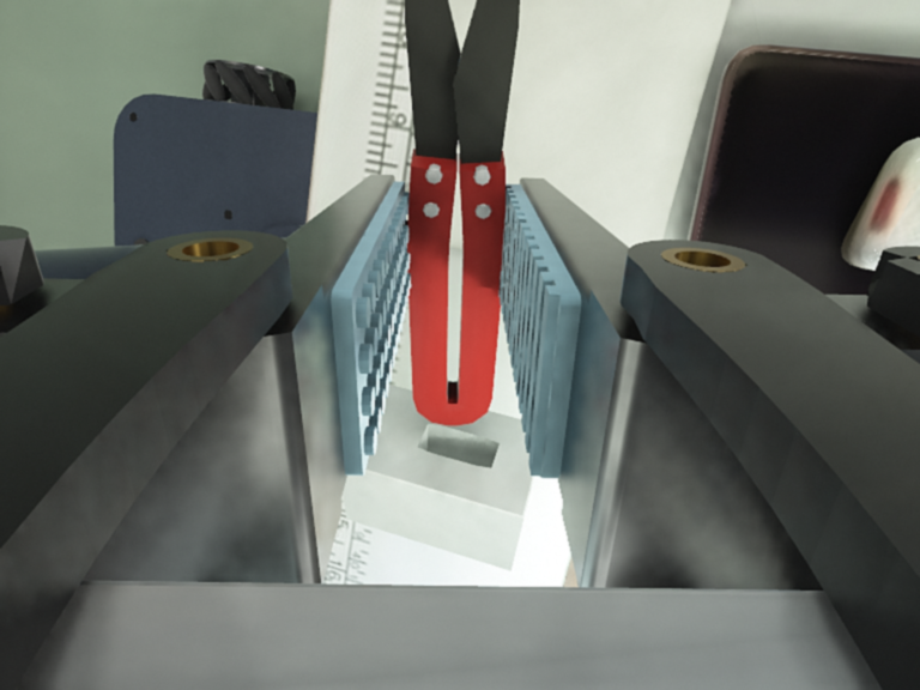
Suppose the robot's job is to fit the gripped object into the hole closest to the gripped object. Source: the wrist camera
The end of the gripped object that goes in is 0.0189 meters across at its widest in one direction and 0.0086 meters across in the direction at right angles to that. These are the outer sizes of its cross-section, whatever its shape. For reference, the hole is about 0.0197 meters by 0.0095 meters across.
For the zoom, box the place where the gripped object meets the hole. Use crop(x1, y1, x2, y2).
crop(170, 120, 600, 550)
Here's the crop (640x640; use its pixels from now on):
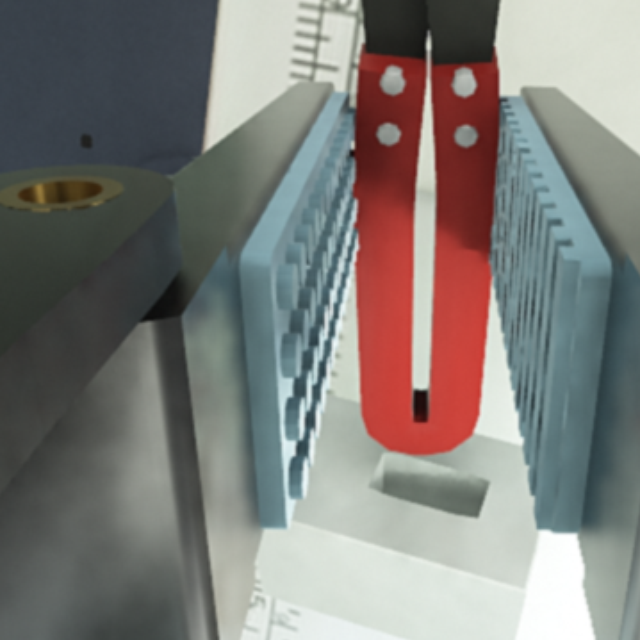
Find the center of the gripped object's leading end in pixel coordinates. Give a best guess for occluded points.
(419, 438)
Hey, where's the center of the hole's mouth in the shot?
(429, 484)
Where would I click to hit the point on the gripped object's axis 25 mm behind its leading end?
(422, 326)
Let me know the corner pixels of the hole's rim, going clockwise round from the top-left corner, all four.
(384, 450), (491, 479), (477, 521), (366, 489)
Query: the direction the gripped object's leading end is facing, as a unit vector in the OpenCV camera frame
[-0.03, 0.76, 0.65]
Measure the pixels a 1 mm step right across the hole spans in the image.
5.8
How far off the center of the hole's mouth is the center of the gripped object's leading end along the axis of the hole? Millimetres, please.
7.7 mm
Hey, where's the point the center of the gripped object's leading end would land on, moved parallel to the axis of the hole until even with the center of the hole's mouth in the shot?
(417, 467)
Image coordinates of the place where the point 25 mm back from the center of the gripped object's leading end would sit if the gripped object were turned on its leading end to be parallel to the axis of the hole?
(427, 327)
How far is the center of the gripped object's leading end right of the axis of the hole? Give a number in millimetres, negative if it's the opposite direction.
-2.4
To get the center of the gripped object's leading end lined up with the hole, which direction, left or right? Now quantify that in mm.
2.4 mm right
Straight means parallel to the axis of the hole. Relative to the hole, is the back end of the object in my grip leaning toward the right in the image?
No
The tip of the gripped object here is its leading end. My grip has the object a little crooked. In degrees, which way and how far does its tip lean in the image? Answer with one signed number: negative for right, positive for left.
-2°
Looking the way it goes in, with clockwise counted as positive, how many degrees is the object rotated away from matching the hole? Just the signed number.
-17
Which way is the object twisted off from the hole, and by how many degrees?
Counterclockwise, 17°
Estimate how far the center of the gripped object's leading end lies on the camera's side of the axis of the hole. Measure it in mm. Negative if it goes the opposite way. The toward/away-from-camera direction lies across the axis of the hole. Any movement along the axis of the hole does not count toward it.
-3.5
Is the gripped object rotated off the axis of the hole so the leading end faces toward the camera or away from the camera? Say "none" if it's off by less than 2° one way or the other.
none
